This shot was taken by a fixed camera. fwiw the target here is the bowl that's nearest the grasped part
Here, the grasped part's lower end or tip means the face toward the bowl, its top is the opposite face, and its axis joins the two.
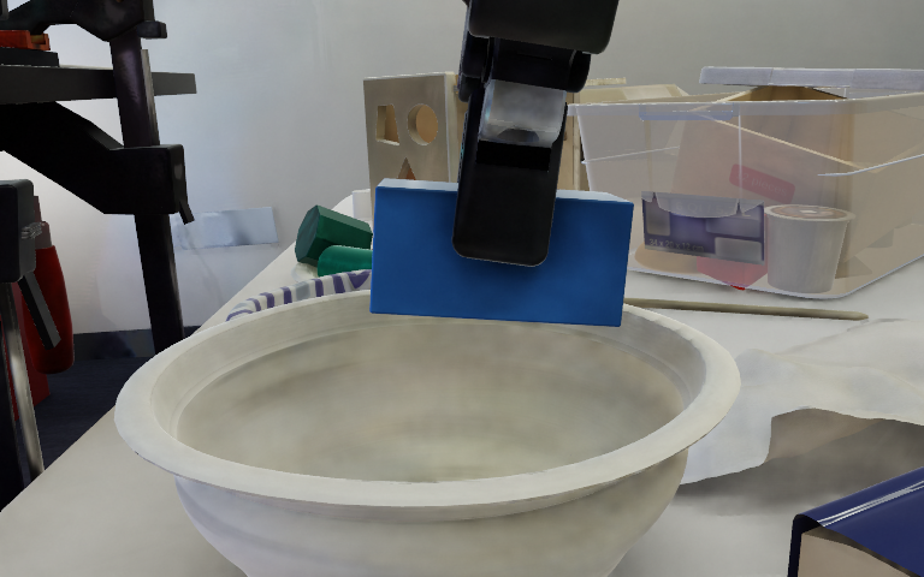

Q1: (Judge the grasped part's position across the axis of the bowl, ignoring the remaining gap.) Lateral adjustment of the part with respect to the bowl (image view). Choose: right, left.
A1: Left
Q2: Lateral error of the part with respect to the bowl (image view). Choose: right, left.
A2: Right
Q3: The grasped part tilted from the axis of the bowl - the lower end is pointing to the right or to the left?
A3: left
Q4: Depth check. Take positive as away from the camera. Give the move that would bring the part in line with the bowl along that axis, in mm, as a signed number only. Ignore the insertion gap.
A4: +4.5
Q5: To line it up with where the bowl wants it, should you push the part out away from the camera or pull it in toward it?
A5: Push out
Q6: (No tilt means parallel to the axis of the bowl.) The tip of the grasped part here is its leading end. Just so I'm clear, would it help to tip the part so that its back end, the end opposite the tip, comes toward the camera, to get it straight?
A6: Yes
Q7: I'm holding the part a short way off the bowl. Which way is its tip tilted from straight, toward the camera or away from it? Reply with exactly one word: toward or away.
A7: toward
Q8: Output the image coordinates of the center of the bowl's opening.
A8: (430,357)
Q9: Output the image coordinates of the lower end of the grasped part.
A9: (491,307)
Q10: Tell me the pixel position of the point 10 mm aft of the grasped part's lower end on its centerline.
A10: (494,268)
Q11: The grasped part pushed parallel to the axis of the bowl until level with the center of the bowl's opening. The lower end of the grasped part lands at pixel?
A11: (493,359)
